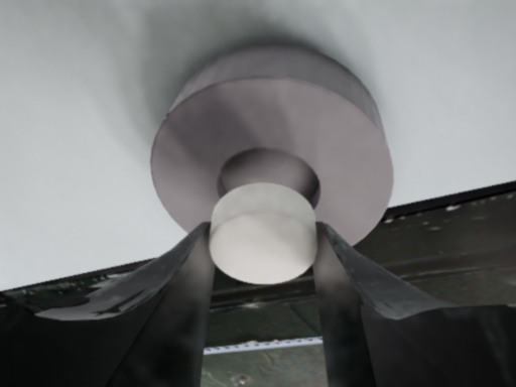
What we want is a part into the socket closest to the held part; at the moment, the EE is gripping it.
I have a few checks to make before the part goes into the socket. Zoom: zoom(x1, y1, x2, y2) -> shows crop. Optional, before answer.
zoom(170, 100, 350, 280)
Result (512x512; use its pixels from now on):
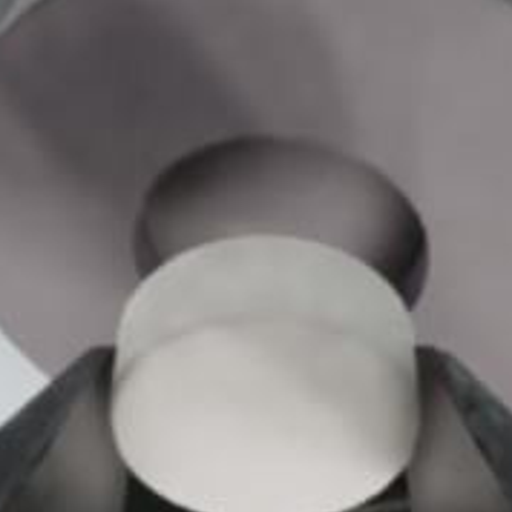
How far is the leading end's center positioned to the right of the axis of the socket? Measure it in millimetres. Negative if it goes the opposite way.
0.3
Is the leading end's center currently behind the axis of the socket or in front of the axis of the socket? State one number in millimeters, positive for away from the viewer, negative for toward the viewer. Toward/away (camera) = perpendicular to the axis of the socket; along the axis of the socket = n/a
2.2
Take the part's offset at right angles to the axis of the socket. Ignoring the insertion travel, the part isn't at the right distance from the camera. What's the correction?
Bring it closer to the camera.
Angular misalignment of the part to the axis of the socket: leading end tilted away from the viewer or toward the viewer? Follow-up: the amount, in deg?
2° away
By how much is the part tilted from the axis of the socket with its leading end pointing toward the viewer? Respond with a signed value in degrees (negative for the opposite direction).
-2
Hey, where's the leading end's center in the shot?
[266, 350]
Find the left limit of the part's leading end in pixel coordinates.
[119, 336]
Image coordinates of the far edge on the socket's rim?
[262, 359]
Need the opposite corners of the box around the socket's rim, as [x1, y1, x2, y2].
[131, 136, 427, 360]
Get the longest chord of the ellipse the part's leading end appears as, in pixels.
295
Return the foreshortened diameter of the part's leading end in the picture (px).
211
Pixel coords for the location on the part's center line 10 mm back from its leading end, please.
[264, 400]
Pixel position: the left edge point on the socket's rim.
[131, 236]
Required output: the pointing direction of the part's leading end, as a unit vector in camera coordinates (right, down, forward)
[0.03, -0.64, 0.77]
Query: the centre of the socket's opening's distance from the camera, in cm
16.5 cm
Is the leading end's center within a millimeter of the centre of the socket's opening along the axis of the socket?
no
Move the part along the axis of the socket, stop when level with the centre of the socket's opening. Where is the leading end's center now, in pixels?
[278, 269]
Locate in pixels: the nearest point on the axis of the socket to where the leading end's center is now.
[265, 339]
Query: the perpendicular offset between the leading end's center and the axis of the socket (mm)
2.2
